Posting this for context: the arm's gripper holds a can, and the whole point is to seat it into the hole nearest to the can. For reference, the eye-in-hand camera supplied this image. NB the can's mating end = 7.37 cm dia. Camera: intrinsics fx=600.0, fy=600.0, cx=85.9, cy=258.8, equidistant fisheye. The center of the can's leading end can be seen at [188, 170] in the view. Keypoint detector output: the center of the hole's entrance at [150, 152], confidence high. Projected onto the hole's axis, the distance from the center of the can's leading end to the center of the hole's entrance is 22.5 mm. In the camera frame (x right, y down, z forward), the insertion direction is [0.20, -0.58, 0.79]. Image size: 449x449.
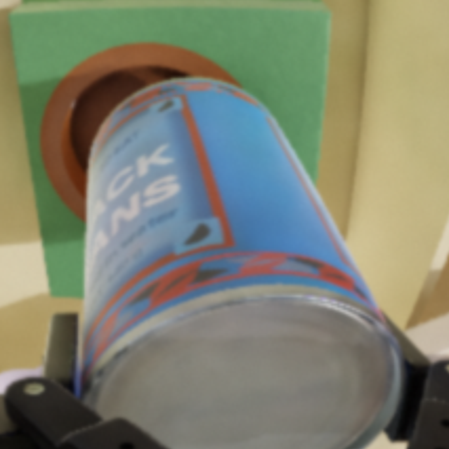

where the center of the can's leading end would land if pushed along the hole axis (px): [191, 144]
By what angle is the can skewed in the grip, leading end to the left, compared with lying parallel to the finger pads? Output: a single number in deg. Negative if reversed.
0
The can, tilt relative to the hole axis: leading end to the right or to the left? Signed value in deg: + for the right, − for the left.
-10
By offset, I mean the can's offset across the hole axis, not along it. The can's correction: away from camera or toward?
Away from the camera.
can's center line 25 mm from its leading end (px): [198, 207]
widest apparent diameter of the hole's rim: 182 px
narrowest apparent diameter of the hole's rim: 162 px
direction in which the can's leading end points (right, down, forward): [0.02, -0.61, 0.79]
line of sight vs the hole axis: 27 degrees
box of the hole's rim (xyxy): [61, 65, 242, 229]
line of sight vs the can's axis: 30 degrees
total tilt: 10 degrees
